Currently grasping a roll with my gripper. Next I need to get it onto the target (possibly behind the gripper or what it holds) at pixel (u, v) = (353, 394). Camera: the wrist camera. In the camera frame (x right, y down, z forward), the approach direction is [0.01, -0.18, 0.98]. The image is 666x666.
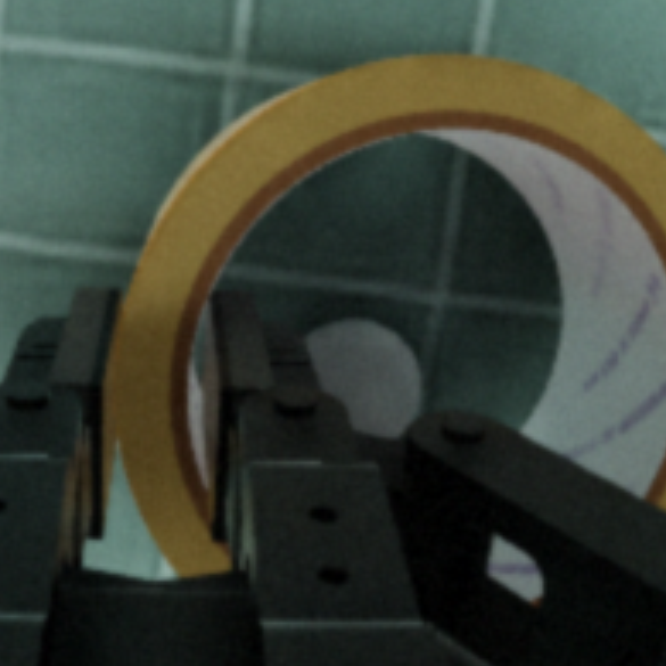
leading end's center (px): x=381, y=322
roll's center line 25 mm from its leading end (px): x=407, y=349
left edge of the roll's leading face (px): x=133, y=322
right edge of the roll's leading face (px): x=609, y=320
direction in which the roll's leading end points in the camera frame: [0.03, -0.11, 0.99]
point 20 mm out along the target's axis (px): x=371, y=429
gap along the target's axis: 3.2 mm

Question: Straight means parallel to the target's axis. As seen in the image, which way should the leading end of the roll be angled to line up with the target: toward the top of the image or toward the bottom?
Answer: top

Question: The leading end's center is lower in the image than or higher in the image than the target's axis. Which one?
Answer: higher

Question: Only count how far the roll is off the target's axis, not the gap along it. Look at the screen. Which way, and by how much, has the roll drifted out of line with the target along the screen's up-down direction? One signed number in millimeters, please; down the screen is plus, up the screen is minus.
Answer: -15.3 mm

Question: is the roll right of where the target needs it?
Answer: yes

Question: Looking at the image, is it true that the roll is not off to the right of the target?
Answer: No
